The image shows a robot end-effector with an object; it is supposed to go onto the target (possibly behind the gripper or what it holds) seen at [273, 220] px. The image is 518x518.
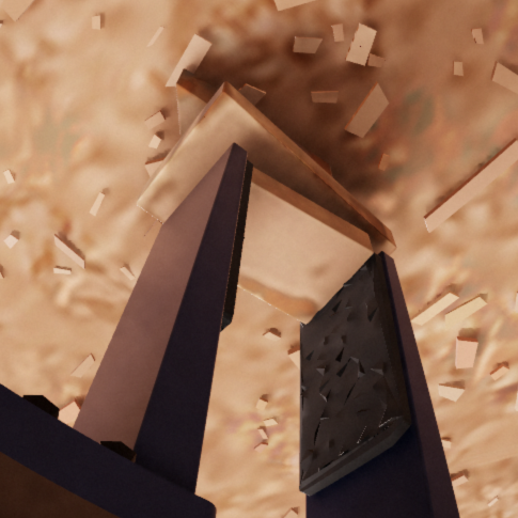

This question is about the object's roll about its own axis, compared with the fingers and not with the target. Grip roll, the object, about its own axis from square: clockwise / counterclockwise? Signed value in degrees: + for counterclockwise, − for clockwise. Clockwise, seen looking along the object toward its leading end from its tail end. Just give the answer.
4
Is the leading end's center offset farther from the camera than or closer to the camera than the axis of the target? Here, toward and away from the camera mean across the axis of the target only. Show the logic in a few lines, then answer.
Leading end at [278, 236], target at [273, 220]
Gap along the axis ≈ 2.9 mm
Pushed straight on, it lands at [278, 230]
Its miss has a component of 10.1 px farther from the camera
Scale that way ≈ 3.88 px/mm
Offset = 10.1 / 3.88 = 2.6 mm
So: Farther
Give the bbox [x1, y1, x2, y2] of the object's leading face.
[187, 156, 369, 306]
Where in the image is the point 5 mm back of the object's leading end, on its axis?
[279, 247]
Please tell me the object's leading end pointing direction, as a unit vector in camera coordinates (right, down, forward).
[0.01, -0.30, 0.95]
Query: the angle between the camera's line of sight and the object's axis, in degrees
29°
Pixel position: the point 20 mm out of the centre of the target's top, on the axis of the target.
[273, 266]
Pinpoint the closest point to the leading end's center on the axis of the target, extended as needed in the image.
[273, 226]
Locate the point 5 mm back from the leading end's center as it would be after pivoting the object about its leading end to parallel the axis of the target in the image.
[278, 247]
